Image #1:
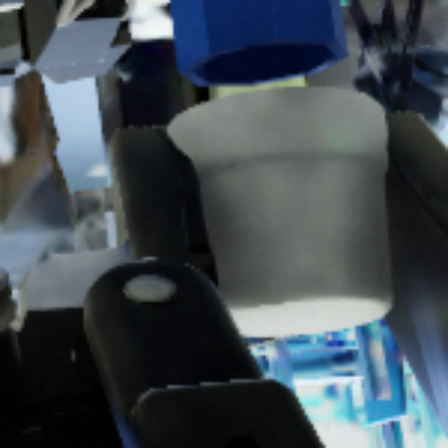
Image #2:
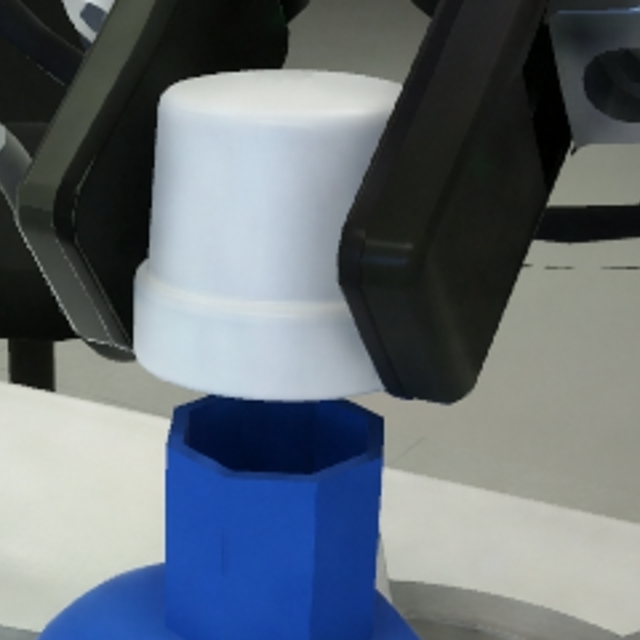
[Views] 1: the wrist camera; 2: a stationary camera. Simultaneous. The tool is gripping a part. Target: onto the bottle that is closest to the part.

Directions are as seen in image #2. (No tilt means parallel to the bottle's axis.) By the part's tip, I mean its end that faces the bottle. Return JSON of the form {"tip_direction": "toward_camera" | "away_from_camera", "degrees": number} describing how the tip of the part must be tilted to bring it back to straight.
{"tip_direction": "away_from_camera", "degrees": 6}
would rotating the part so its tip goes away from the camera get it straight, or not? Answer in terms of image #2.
yes
